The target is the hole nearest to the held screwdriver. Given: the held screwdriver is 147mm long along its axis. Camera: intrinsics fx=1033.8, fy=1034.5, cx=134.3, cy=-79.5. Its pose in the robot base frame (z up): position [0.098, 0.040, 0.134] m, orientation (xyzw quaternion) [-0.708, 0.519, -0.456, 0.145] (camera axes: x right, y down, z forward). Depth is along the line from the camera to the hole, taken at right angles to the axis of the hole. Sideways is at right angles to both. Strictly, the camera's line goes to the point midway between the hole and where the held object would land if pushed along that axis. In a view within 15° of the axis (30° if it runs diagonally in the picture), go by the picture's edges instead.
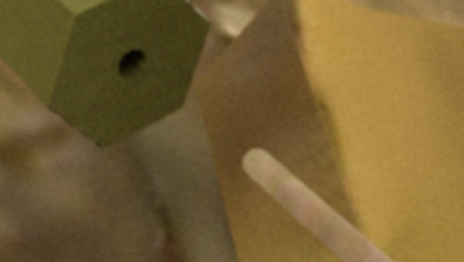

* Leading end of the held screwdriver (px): (248, 155)

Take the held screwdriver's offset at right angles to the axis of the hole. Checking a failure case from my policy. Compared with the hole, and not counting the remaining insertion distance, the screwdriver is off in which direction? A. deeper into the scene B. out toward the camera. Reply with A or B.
A

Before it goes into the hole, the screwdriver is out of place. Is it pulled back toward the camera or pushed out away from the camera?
Pushed out

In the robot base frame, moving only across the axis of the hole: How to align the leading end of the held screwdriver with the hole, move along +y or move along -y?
+y
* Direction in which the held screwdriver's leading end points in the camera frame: [-0.56, -0.40, 0.73]
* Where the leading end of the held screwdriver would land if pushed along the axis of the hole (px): (159, 78)

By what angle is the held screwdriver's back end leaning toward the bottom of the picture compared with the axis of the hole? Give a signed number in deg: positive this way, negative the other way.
0

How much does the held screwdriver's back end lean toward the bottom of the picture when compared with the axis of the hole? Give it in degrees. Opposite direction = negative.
0

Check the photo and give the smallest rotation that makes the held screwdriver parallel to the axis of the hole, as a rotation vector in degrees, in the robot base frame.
[-3, 2, -3]
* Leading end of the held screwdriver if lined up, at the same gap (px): (220, 141)

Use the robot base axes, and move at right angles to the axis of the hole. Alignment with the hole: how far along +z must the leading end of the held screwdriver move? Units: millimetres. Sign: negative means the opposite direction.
1.9
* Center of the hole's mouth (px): (132, 63)

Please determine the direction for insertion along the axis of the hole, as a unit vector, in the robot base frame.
[0.81, 0.39, -0.45]
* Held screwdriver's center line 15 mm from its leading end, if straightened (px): (321, 218)

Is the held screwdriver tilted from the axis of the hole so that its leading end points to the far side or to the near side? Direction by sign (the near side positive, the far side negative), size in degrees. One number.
5

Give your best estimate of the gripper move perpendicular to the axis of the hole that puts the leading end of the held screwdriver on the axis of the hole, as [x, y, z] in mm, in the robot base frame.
[-1.7, 5.7, 1.9]
